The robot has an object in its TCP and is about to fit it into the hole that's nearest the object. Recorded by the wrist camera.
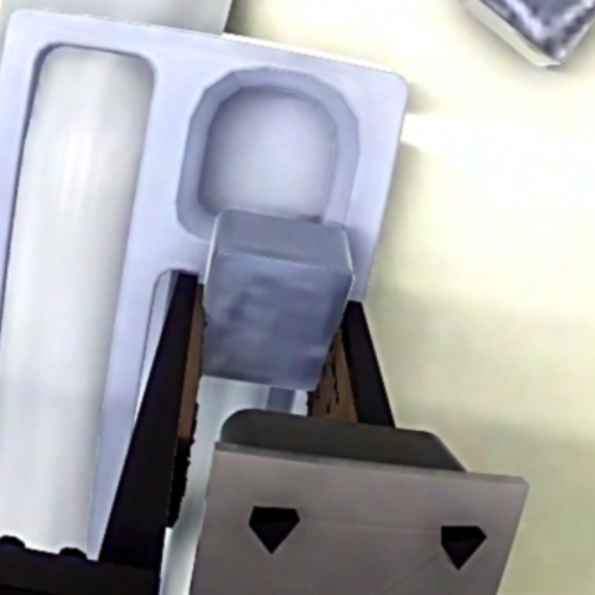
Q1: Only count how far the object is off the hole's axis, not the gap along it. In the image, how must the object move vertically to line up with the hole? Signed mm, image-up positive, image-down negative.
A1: +23 mm
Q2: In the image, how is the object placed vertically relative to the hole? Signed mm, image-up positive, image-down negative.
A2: -23 mm
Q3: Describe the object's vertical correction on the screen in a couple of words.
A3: Move it up
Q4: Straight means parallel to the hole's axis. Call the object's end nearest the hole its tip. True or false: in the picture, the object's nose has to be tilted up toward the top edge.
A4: False
